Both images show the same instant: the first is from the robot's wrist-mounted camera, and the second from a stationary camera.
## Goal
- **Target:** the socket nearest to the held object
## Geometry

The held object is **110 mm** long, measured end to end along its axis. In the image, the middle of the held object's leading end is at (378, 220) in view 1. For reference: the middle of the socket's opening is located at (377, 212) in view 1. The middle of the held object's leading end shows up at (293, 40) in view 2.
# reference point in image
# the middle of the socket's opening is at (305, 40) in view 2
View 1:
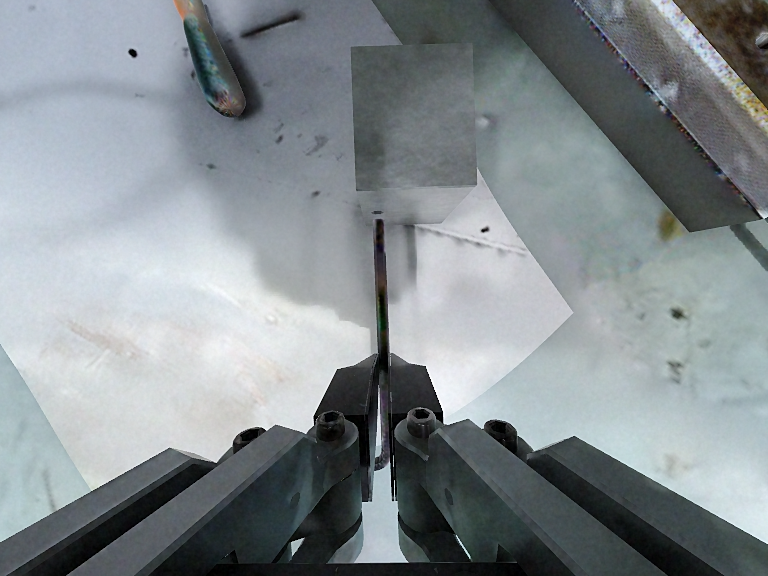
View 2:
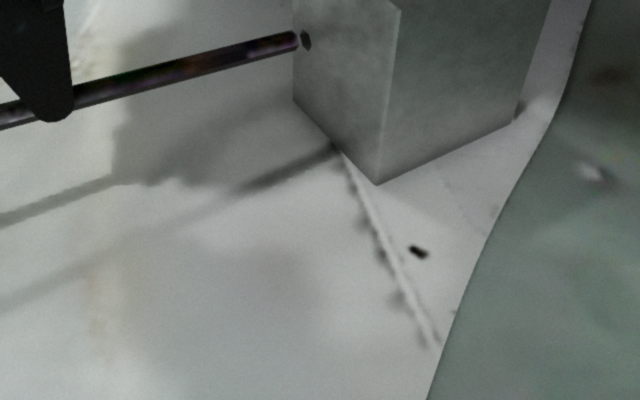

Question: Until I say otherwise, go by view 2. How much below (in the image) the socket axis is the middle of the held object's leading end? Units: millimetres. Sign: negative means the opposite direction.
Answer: -1

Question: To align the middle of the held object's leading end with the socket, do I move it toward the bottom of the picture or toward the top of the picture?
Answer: down

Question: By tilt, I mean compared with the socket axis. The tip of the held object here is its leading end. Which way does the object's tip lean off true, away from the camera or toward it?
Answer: Away

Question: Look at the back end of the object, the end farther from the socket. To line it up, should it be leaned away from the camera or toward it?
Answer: Away

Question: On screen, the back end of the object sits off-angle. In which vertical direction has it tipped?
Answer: Up

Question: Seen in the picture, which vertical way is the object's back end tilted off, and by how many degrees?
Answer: Up, 3°

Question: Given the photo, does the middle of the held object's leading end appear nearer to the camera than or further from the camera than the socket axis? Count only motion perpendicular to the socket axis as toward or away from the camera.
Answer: nearer

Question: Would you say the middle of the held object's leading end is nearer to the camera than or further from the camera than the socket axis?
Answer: nearer

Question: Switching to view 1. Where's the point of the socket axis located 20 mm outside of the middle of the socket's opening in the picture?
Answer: (379, 255)

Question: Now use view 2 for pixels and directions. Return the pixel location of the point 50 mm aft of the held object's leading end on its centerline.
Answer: (113, 87)

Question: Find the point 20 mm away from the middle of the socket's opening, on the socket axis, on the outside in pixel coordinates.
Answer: (241, 61)

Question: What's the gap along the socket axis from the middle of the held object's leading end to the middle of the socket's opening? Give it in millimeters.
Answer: 4 mm

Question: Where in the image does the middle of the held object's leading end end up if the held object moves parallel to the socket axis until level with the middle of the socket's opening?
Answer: (306, 35)

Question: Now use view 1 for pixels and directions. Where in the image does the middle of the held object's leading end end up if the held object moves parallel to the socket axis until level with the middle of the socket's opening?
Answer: (378, 211)
